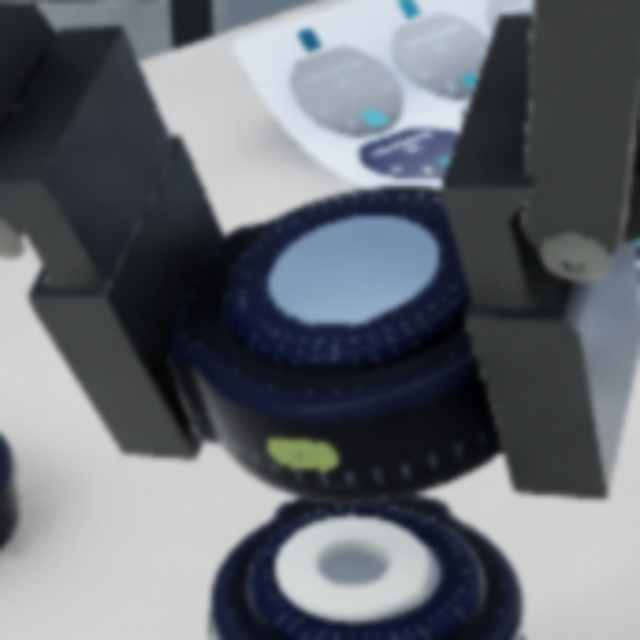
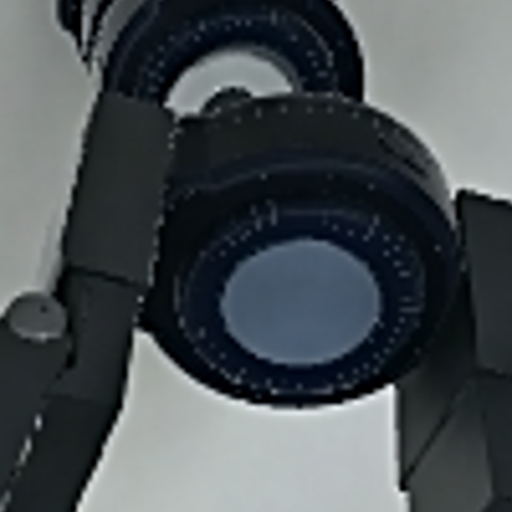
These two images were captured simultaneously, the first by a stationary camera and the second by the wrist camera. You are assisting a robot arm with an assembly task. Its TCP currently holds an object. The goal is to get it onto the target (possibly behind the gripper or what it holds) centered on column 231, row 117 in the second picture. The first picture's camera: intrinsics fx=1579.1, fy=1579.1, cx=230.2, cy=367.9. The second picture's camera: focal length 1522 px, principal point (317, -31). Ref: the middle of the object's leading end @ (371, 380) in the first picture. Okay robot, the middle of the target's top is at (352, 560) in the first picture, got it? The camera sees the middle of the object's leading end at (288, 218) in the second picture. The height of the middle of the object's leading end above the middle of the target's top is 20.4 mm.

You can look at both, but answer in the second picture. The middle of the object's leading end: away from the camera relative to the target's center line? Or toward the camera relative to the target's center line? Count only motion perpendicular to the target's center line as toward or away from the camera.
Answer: Away

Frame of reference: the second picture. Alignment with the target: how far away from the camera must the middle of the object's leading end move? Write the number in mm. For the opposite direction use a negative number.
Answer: -2.0

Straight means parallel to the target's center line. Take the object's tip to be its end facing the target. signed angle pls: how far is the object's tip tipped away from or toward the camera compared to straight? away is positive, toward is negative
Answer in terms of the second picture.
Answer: -5°

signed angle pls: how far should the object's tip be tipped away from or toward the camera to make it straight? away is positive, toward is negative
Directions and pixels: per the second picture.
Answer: +5°
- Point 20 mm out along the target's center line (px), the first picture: (348, 376)
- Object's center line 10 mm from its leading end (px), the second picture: (290, 287)
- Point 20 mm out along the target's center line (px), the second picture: (267, 204)
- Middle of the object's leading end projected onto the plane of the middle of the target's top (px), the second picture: (249, 127)
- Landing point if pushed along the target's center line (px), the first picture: (373, 569)

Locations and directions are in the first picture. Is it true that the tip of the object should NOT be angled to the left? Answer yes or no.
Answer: no

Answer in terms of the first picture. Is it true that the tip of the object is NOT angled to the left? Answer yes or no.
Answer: yes

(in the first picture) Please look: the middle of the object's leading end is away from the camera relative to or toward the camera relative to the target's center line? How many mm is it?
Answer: Toward, 1.4 mm

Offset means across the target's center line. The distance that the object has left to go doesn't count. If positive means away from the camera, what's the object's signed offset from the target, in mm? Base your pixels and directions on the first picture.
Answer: -1.4 mm
